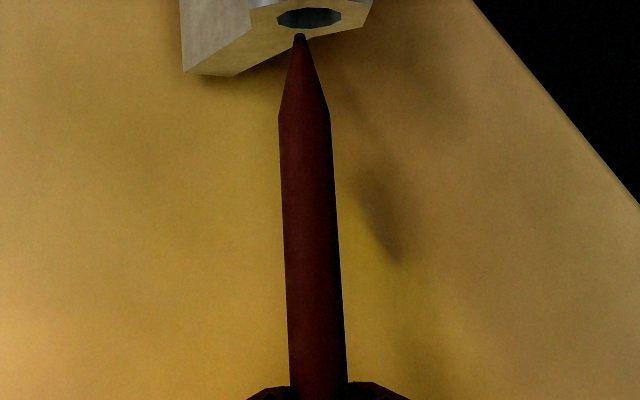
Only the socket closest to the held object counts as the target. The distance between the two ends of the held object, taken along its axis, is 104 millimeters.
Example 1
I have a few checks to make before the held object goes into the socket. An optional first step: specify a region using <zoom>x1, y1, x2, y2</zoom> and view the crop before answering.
<zoom>210, 0, 480, 270</zoom>
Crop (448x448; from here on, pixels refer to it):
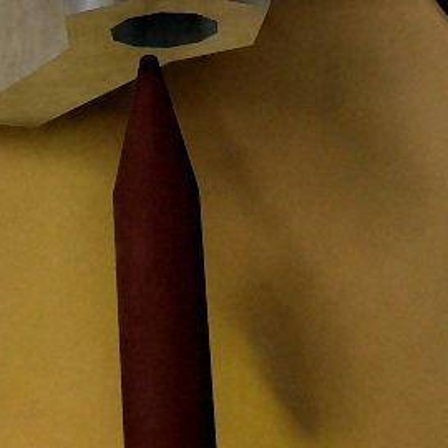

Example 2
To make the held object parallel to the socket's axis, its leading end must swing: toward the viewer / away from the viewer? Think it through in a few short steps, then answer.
If it were straight, the held object would be seen about 73° from end-on
It's seen about 61° from end-on
Its rear end leans 73 - 61 = 12° toward the viewer, so its leading end points away from the viewer
Final answer: Toward

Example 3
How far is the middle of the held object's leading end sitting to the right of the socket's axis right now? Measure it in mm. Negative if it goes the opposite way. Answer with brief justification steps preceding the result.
Leading end at (148, 59), socket at (164, 31)
Gap along the axis ≈ 1.7 mm
Pushed straight in, it lands at (148, 44)
Its miss has a component of 17.4 px to the left
Scale that way ≈ 8.85 px/mm
Offset = 17.4 / 8.85 = 2.0 mm
Final answer: -2.0

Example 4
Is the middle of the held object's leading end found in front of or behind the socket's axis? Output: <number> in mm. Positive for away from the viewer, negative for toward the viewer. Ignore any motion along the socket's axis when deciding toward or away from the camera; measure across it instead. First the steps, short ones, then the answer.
Leading end at (148, 59), socket at (164, 31)
Gap along the axis ≈ 1.7 mm
Pushed straight in, it lands at (148, 44)
Its miss has a component of 12.8 px away from the viewer
Scale that way ≈ 2.81 px/mm
Offset = 12.8 / 2.81 = 4.6 mm
Final answer: 4.6

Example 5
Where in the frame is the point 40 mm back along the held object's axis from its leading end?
(168, 400)

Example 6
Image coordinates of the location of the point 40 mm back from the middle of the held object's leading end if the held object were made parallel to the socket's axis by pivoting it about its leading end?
(169, 406)
